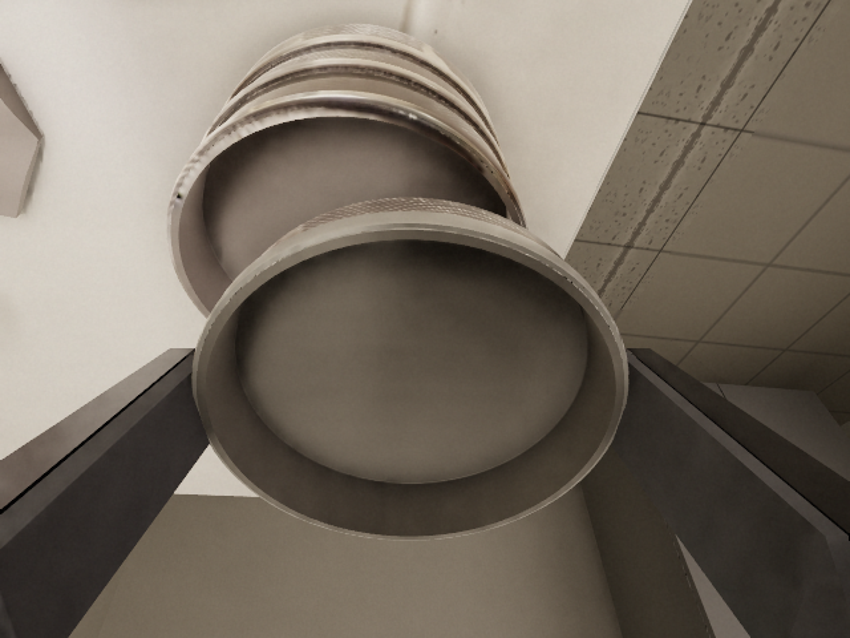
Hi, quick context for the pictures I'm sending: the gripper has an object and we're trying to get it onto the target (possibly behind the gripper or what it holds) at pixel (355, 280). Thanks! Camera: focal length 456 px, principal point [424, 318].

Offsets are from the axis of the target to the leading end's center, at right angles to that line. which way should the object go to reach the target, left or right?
left

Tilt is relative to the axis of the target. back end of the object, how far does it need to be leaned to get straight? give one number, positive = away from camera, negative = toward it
+12°

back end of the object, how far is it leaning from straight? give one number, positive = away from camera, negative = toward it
-12°

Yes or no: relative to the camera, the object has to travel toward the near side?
Yes

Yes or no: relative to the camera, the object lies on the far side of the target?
Yes

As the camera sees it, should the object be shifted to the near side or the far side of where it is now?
the near side
